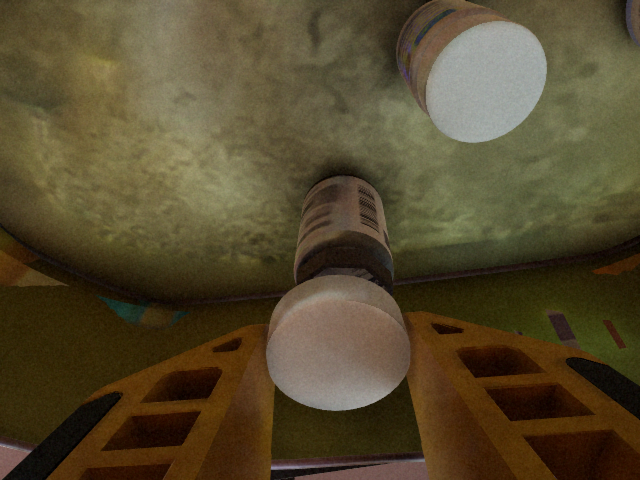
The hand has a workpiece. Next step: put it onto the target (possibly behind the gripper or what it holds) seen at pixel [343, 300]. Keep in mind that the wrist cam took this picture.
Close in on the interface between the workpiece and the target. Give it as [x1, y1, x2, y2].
[230, 220, 460, 450]
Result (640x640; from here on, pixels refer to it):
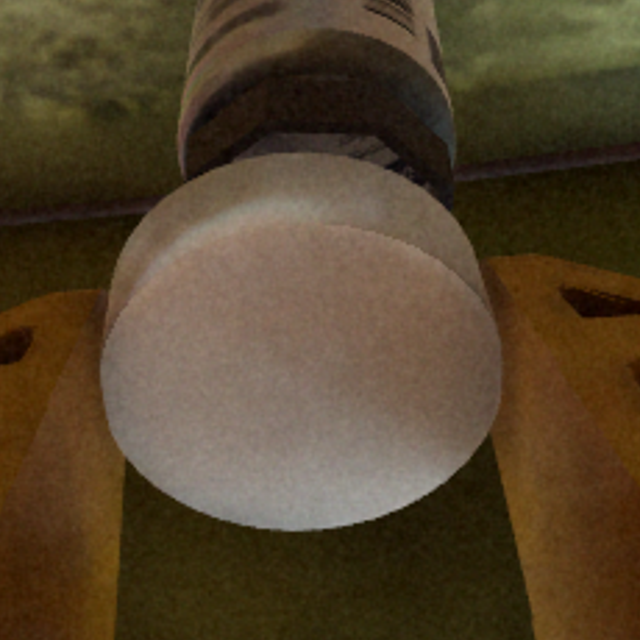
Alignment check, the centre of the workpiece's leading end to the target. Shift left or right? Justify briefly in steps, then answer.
Leading end at (295, 306), target at (316, 224)
Gap along the axis ≈ 11.4 mm
Pushed straight on, it lands at (296, 218)
Its miss has a component of 20.1 px left
Scale that way ≈ 10.23 px/mm
Offset = 20.1 / 10.23 = 2.0 mm
So: Right
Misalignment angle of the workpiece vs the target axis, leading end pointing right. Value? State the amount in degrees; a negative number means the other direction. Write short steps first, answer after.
Leading end at (295, 306)
10 mm back along its center line: (301, 387)
If it were straight, that would be at (295, 399)
The difference has a component of 6.7 px right
At about 12.25 px/mm, that's 6.7 / 12.25 = 0.5 mm
Its rear end leans asin(0.5 / 10) = 3° that way, so its leading end points left
So: -3
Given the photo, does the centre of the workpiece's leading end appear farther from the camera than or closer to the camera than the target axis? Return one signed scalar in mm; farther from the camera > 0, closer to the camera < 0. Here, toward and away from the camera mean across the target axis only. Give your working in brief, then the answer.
Leading end at (295, 306), target at (316, 224)
Gap along the axis ≈ 11.4 mm
Pushed straight on, it lands at (296, 218)
Its miss has a component of 5.9 px closer to the camera
Scale that way ≈ 7.5 px/mm
Offset = 5.9 / 7.5 = 0.8 mm
So: -0.8
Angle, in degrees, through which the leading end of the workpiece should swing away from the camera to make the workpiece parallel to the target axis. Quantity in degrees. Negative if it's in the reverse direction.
-8
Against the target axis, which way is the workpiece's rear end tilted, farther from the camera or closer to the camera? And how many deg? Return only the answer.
Closer, 8 deg
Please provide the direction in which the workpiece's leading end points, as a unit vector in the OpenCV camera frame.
[-0.01, -0.46, 0.89]
